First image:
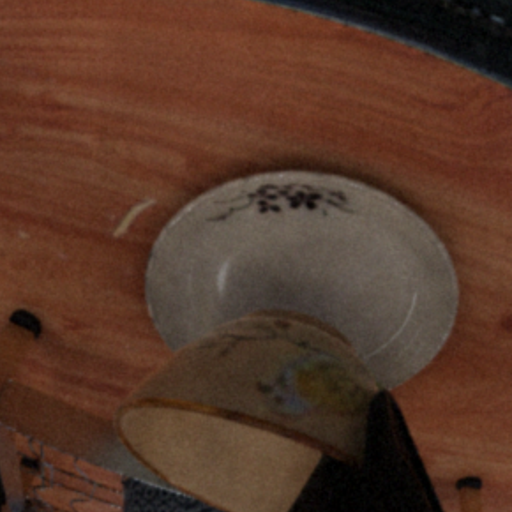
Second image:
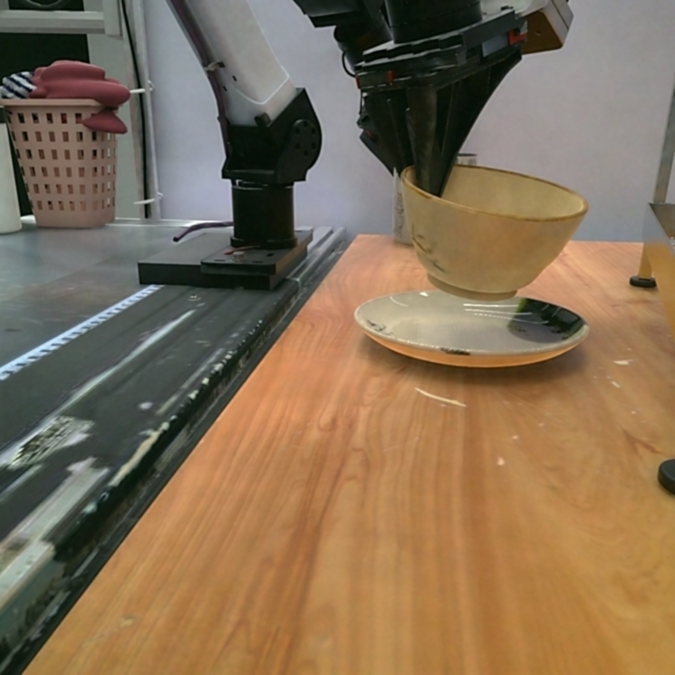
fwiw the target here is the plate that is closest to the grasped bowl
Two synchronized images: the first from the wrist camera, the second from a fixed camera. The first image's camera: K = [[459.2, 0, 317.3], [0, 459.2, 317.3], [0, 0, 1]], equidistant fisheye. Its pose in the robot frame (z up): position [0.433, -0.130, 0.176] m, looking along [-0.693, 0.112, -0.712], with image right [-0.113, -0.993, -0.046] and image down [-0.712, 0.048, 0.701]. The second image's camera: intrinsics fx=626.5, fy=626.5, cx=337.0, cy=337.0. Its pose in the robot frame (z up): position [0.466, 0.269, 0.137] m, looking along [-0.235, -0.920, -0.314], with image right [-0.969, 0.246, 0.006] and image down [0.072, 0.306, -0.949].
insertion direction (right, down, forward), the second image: [-0.01, 0.95, 0.31]
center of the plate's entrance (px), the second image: [467, 316]
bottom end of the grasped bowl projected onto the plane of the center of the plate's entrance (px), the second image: [468, 317]
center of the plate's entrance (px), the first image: [301, 316]
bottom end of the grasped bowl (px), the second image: [471, 282]
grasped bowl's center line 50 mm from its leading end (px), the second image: [487, 208]
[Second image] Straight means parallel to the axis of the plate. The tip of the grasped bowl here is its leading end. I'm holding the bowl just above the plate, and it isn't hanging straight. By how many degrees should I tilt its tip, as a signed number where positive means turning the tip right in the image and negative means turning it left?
7°
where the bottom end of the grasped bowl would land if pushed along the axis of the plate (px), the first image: [298, 316]
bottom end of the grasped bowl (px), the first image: [294, 353]
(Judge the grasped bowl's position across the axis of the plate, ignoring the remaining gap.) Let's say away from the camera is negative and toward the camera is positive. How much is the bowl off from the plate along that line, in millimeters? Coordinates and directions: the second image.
+1.5 mm
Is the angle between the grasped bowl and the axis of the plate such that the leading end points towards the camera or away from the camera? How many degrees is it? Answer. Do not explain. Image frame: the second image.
away, 8 deg
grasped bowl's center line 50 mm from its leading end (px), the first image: [261, 454]
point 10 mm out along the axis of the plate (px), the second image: [468, 302]
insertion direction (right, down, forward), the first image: [0.05, -0.70, 0.71]
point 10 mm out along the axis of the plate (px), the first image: [300, 331]
